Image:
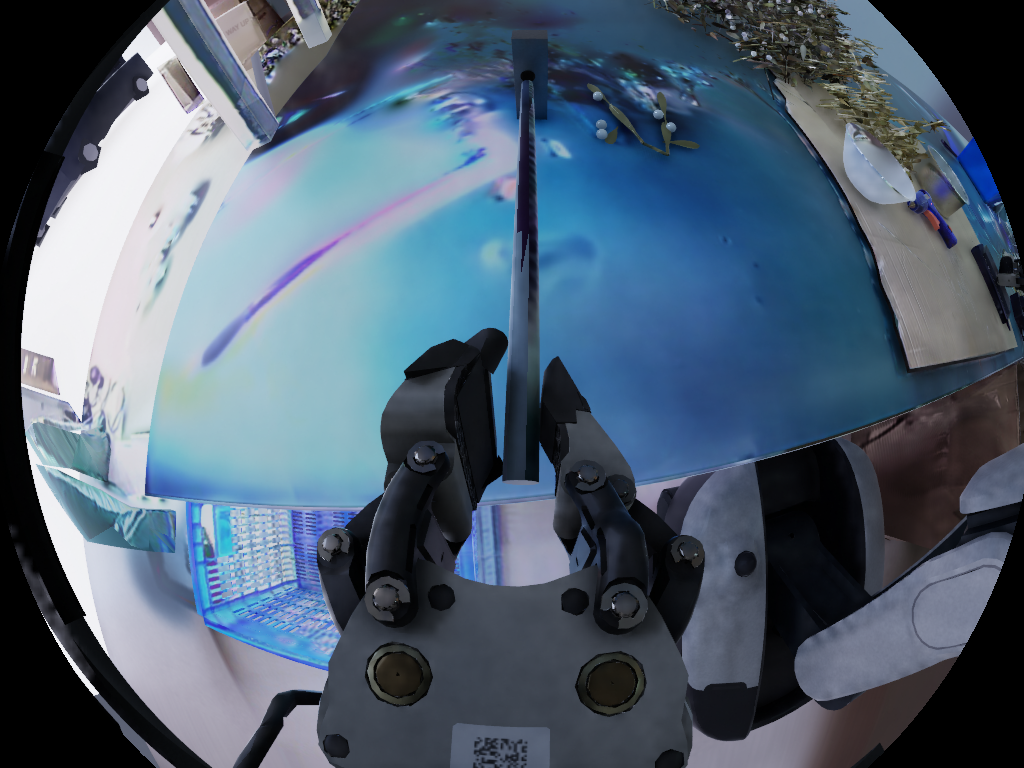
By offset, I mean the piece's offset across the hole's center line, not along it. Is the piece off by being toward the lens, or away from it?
Away from the lens, 8 mm.
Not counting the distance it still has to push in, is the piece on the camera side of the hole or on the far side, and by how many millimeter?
On the far side, 8 mm.
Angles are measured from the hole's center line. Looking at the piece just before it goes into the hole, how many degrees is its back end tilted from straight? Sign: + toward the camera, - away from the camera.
+10°
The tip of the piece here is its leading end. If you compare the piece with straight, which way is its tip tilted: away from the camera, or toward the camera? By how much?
Away from the camera, 10 degrees
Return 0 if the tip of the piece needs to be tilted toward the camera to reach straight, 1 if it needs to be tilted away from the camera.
0
